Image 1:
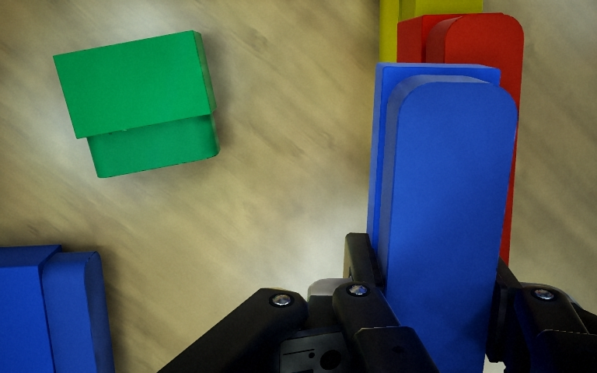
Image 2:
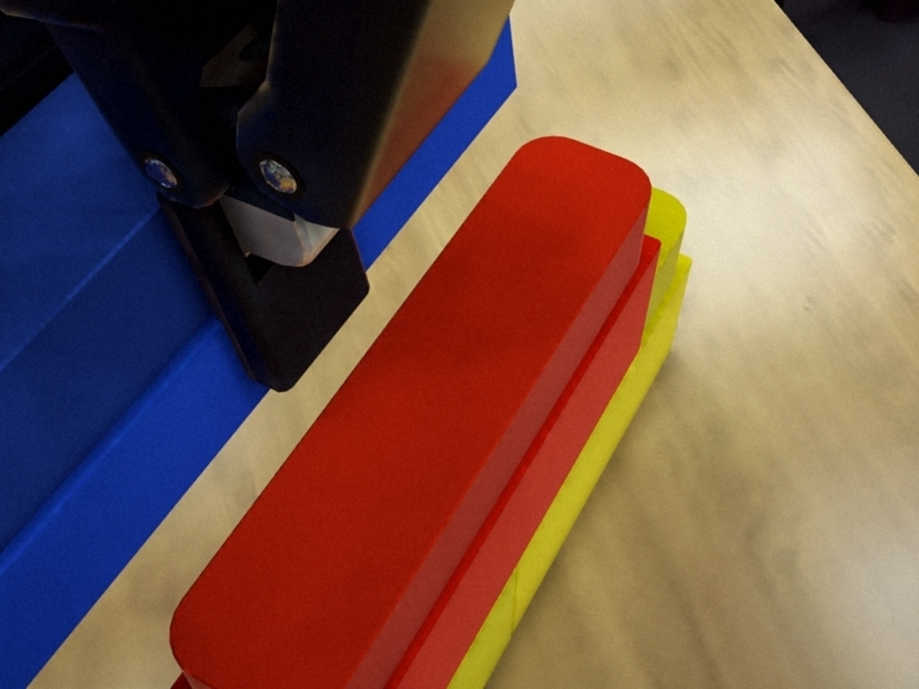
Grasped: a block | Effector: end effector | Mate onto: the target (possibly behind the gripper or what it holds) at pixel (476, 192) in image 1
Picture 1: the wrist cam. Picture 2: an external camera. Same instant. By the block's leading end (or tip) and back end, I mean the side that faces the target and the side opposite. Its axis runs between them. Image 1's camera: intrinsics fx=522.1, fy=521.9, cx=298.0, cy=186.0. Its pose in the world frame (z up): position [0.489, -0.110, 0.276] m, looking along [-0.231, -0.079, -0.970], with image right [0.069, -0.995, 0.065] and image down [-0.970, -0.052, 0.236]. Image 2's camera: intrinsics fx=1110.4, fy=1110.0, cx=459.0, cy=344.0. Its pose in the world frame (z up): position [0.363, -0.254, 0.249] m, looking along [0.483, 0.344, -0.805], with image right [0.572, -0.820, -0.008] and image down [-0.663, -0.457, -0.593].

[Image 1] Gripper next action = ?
Swing the block's back end 6° to the right and 3° toward the top of the picture, pivoting on its leading end. Turn it 3° anticlockwise, as seen from its back end. Move the block 28.2 mm to the right and 17.7 mm toward the top of the picture. Then guide it straight on.
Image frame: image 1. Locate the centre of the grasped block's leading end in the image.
(411, 257)
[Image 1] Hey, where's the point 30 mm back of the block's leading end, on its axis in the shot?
(429, 302)
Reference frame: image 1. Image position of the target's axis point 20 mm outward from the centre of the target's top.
(501, 207)
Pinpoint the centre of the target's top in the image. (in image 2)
(443, 374)
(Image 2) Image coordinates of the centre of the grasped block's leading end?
(224, 311)
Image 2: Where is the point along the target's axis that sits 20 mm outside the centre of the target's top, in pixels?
(441, 299)
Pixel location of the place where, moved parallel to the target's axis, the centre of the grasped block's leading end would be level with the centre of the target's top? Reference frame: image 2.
(244, 378)
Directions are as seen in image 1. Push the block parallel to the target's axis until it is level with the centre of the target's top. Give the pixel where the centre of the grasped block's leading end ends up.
(398, 239)
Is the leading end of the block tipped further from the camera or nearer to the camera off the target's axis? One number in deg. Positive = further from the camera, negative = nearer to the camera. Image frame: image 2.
-2
